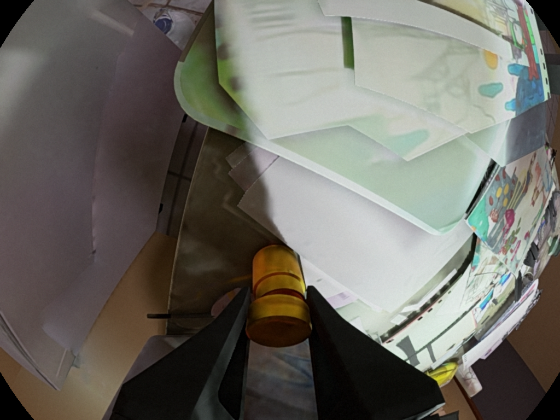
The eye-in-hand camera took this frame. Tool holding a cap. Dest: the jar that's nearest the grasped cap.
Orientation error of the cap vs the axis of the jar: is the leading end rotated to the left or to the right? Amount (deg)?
5° right
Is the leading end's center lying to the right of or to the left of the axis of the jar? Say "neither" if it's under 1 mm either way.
left
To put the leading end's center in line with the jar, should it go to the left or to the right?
right
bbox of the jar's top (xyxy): [256, 288, 305, 320]
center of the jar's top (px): x=281, y=305
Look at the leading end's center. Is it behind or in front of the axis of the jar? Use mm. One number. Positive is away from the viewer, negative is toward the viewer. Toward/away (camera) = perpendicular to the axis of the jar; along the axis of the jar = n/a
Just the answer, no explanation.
-2.1
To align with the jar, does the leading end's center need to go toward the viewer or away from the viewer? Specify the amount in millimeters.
2.1 mm away
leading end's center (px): x=278, y=313
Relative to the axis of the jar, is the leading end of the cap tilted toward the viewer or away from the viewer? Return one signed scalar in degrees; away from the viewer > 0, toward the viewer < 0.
-4
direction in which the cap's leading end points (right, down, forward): [-0.01, -0.46, 0.89]
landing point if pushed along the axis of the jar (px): x=277, y=303
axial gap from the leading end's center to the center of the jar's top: 6.7 mm
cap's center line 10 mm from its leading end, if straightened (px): x=280, y=330
